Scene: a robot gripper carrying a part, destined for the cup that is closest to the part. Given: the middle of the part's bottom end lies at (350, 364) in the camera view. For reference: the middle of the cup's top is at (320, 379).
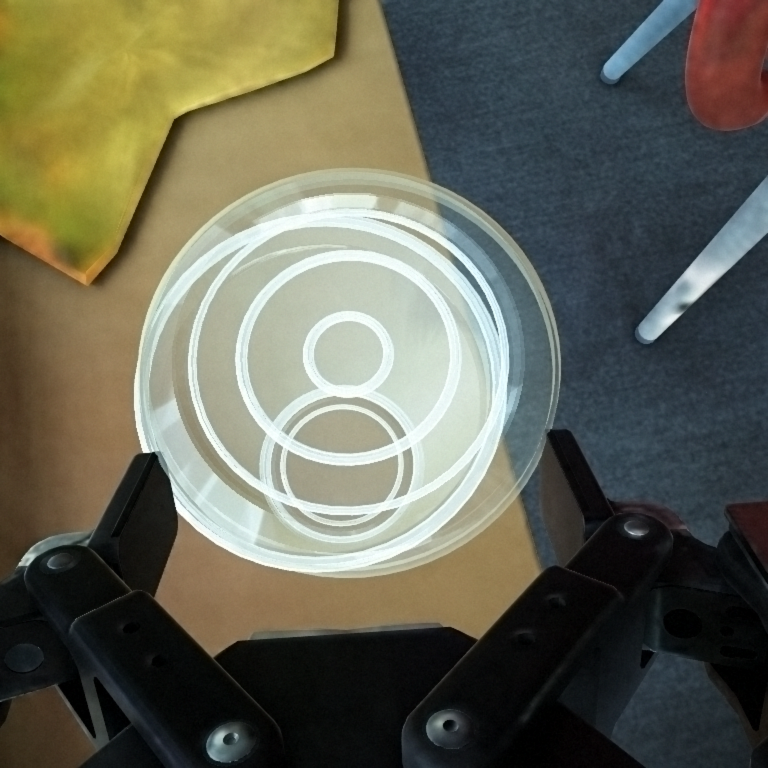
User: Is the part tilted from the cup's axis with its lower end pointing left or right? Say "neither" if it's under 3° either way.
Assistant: neither

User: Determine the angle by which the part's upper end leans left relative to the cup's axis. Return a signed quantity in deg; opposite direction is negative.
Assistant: 1

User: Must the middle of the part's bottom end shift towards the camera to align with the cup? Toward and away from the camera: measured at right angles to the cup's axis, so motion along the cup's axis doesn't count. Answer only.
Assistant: No
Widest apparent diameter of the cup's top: 376 px
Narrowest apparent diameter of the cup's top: 357 px
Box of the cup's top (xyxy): [133, 211, 507, 570]
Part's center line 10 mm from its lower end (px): (347, 350)
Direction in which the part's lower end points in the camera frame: [0.01, 0.27, 0.96]
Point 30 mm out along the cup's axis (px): (310, 339)
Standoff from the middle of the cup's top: 13.0 mm
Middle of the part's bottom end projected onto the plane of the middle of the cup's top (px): (352, 380)
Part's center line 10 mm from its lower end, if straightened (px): (348, 350)
